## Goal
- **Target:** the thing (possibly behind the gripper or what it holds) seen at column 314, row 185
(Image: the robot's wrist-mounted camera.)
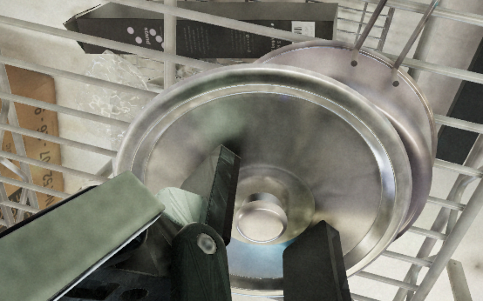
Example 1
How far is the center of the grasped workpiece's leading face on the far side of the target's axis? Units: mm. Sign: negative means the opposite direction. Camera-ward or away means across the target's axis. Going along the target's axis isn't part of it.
-3.8
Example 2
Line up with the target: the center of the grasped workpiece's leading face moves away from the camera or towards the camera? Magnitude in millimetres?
away, 3.8 mm
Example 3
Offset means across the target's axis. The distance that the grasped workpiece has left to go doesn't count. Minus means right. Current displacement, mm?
16.9 mm
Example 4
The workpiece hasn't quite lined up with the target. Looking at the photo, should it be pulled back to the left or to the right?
It should be pulled back to the right.
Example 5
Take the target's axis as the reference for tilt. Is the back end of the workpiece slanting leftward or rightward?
It slants rightward.
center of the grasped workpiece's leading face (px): (262, 199)
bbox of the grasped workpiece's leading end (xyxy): [140, 85, 387, 279]
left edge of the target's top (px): (211, 158)
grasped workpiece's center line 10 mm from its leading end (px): (261, 219)
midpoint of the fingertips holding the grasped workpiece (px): (263, 204)
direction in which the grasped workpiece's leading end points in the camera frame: [0.03, -0.57, 0.82]
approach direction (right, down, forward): [0.20, -0.53, 0.82]
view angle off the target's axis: 36°
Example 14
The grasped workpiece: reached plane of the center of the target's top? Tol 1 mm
no
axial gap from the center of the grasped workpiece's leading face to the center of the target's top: 21.2 mm
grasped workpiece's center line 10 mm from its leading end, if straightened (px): (255, 218)
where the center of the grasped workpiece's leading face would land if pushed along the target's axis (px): (274, 166)
